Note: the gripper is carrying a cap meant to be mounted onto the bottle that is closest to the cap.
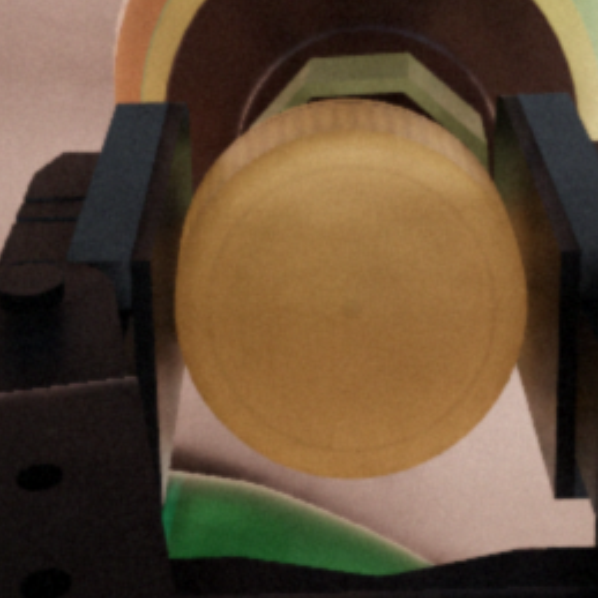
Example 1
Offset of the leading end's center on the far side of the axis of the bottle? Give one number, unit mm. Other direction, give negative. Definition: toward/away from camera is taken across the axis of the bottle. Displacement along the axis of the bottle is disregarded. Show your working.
Leading end at (346, 262), bottle at (365, 203)
Gap along the axis ≈ 5.1 mm
Pushed straight on, it lands at (348, 246)
Its miss has a component of 44.4 px to the far side
Scale that way ≈ 9.89 px/mm
Offset = 44.4 / 9.89 = 4.5 mm
Answer: 4.5

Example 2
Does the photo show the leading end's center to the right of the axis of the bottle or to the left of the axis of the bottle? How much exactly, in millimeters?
1.3 mm left

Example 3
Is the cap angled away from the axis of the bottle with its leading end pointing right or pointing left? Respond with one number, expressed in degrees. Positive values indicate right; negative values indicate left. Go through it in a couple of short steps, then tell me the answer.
Leading end at (346, 262)
10 mm back along its center line: (350, 289)
If it were straight, that would be at (343, 298)
The difference has a component of 6.4 px right
At about 11.23 px/mm, that's 6.4 / 11.23 = 0.6 mm
Its rear end leans asin(0.6 / 10) = 3° that way, so its leading end points left
Answer: -3

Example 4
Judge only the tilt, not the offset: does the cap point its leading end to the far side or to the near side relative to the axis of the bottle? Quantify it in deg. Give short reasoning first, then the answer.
Leading end at (346, 262)
10 mm back along its center line: (350, 289)
If it were straight, that would be at (343, 298)
The difference has a component of 8.9 px to the near side
At about 10.86 px/mm, that's 8.9 / 10.86 = 0.8 mm
Its rear end leans asin(0.8 / 10) = 5° that way, so its leading end points to the far side
Answer: 5 deg to the far side

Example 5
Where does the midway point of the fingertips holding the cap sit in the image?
(345, 215)

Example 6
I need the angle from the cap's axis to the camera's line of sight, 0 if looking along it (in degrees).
14

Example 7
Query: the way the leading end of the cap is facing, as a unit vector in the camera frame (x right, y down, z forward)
[-0.02, -0.04, 1.00]

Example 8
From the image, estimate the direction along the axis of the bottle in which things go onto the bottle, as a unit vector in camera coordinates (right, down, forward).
[0.04, -0.11, 0.99]

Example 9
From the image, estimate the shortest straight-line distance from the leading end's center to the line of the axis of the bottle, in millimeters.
4.7
